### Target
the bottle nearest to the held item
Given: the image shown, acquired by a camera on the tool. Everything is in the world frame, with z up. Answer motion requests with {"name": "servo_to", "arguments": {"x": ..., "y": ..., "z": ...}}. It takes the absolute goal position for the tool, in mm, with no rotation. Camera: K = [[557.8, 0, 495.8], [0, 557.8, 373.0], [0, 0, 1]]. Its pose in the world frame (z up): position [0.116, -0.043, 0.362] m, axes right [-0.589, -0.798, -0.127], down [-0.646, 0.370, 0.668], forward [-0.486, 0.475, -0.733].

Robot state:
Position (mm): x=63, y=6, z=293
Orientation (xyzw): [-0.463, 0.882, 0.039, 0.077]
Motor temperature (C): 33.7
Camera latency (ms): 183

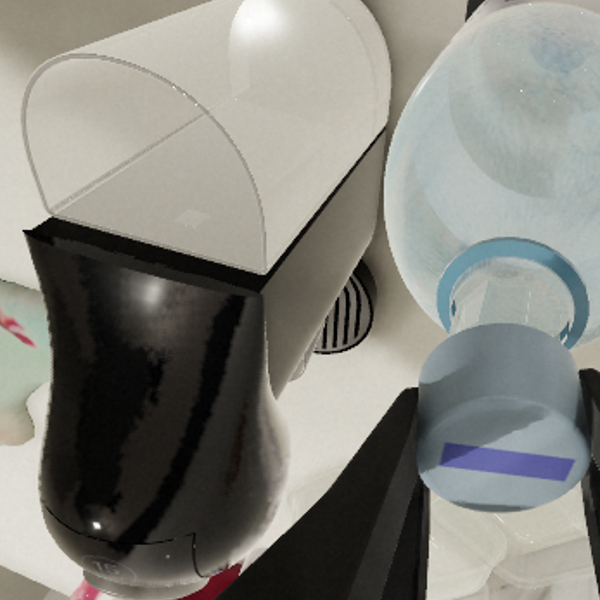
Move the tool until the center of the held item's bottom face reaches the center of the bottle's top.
{"name": "servo_to", "arguments": {"x": 62, "y": 8, "z": 285}}
